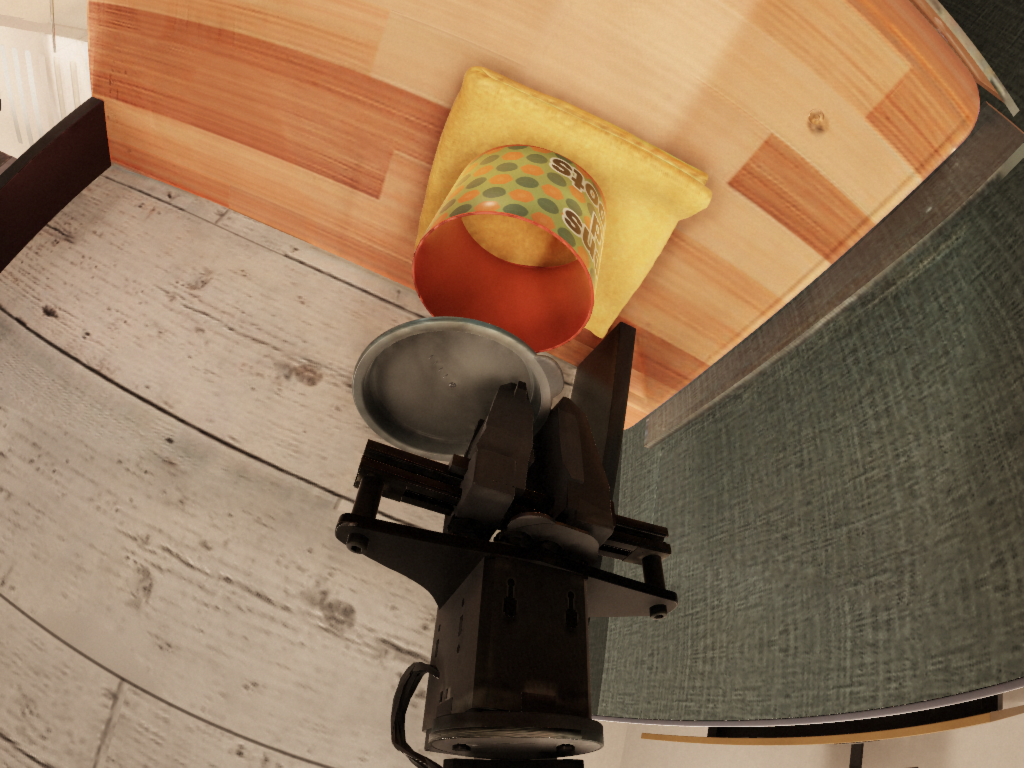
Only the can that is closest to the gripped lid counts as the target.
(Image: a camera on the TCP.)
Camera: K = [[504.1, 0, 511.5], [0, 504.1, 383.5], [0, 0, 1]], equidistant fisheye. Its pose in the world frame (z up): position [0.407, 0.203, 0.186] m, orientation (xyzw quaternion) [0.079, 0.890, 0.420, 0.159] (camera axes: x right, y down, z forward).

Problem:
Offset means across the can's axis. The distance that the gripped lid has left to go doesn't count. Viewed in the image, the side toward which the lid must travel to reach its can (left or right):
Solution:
Right
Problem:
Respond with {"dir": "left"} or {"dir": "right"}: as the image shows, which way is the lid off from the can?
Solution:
{"dir": "left"}
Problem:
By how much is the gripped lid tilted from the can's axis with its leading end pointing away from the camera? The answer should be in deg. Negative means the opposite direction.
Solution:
12
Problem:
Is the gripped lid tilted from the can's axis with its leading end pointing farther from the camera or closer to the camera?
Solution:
Farther
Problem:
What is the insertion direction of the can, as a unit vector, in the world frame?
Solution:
[0.00, 0.00, -1.00]
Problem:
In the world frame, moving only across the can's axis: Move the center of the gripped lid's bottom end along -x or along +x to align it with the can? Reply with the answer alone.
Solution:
-x
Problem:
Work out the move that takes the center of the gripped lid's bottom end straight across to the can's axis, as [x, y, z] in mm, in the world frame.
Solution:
[-15.1, -16.0, 0.0]
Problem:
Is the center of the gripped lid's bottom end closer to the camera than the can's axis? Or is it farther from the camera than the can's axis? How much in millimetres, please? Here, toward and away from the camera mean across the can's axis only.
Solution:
Farther, 22 mm
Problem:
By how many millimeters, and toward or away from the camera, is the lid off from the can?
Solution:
22 mm away from the camera.
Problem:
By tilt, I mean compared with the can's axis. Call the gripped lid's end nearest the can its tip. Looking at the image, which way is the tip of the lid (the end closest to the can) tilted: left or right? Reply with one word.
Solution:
left
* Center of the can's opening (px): [500, 291]
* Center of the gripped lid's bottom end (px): [452, 387]
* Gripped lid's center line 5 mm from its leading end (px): [451, 397]
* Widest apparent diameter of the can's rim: 181 px
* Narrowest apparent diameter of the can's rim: 131 px
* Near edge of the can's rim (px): [527, 221]
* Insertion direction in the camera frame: [0.22, -0.77, 0.60]
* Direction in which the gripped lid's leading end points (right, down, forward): [-0.02, -0.70, 0.72]
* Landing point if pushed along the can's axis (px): [474, 326]
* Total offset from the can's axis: 22 mm
